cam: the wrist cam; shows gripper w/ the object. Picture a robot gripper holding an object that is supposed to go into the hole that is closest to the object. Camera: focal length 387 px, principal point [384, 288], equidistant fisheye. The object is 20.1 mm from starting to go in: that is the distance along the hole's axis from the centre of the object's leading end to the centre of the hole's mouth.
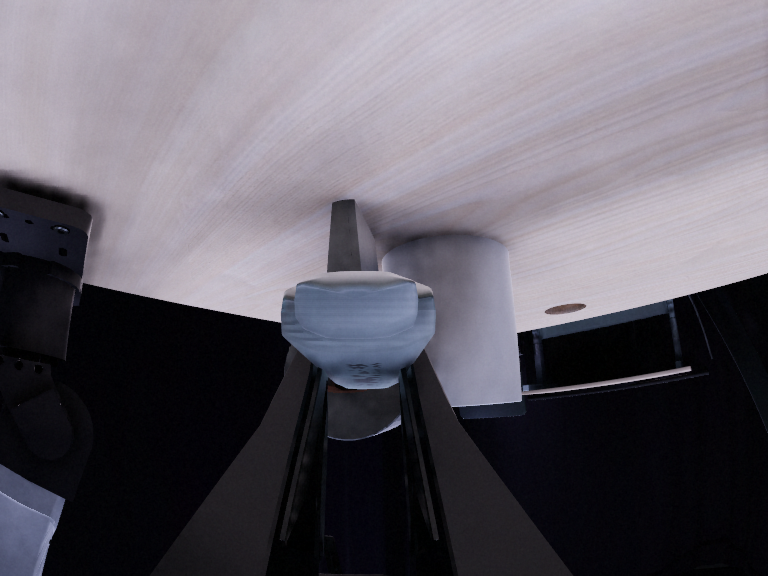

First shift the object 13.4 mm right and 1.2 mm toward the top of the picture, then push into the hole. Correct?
Not yet. That move goes the wrong way. Swing the object's back end 12° left and 2° toward the bottom of the picture, pivoting on its leading end. Shift the object 13.4 mm left and 1.2 mm toward the top of the picture. Then slide it straight in.

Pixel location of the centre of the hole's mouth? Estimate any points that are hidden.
[345, 372]

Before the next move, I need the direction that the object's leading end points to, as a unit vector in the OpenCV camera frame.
[-0.02, 0.34, 0.94]

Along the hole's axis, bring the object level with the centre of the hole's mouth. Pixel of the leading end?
[378, 375]
